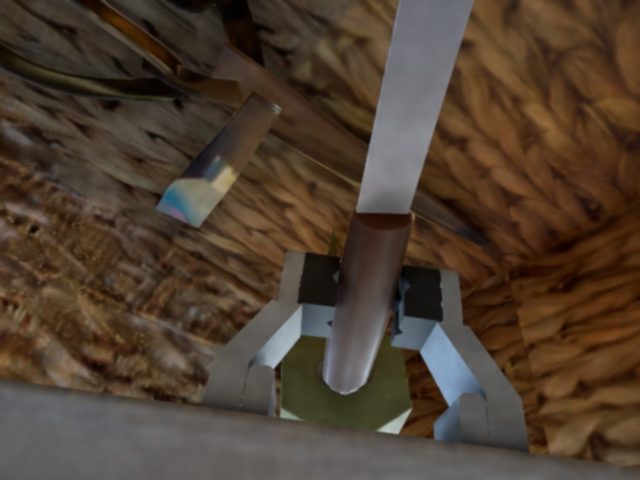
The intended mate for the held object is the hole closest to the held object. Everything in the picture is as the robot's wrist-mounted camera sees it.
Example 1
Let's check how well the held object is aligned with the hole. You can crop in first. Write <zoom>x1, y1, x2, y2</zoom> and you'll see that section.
<zoom>250, 250, 480, 480</zoom>
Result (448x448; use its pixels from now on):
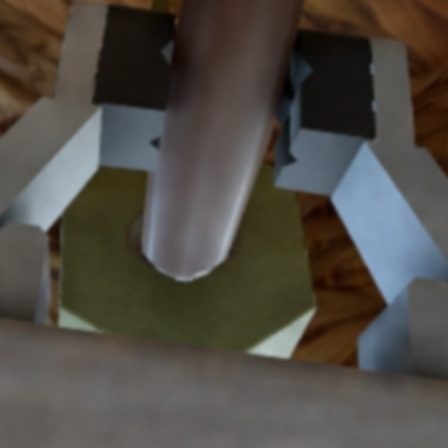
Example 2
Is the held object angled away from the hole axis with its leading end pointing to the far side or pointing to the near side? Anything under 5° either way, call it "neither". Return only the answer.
neither
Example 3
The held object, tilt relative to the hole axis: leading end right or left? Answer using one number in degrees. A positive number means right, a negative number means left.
+0.4
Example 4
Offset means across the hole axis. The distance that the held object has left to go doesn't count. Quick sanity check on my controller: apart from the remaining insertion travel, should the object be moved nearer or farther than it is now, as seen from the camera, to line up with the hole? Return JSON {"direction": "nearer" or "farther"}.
{"direction": "farther"}
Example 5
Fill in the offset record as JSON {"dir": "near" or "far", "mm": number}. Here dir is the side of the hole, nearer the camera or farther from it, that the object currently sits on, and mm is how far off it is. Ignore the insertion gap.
{"dir": "near", "mm": 12.7}
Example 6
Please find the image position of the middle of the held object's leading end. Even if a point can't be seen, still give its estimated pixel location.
(184, 255)
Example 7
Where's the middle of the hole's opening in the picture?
(184, 236)
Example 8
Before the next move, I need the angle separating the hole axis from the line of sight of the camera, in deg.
28.1
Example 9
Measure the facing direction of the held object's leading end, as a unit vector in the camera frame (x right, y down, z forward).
[-0.07, 0.68, 0.73]
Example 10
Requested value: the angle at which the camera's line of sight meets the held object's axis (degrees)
26.5
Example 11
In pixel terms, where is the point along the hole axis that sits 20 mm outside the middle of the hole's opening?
(196, 188)
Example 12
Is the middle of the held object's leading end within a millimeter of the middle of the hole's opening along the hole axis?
No
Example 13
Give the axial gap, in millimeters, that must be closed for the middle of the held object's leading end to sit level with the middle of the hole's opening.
16.5 mm
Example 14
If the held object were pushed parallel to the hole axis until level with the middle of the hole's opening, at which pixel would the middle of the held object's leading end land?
(174, 292)
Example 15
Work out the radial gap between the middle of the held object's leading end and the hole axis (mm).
12.7
